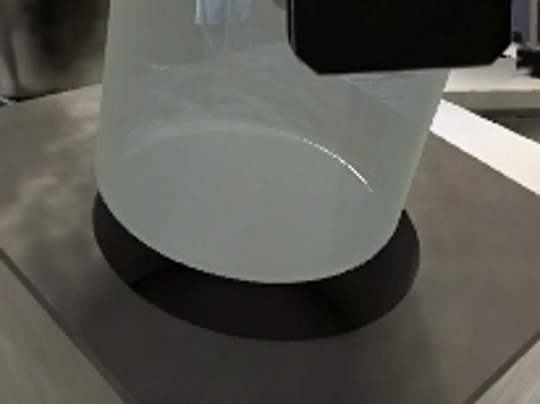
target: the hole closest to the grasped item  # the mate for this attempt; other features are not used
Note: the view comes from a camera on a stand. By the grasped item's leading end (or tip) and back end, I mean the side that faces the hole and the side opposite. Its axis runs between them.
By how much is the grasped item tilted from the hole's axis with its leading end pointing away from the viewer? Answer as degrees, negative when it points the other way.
-2

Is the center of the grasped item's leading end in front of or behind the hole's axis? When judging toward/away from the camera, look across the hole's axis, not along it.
behind

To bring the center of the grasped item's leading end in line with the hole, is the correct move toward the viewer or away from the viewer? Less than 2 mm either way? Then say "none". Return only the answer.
toward
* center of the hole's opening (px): [262, 217]
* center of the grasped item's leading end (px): [249, 189]
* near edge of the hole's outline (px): [240, 337]
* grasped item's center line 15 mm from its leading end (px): [268, 102]
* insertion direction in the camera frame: [-0.20, 0.88, 0.43]
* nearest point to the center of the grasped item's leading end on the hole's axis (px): [263, 209]
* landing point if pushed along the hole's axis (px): [247, 196]
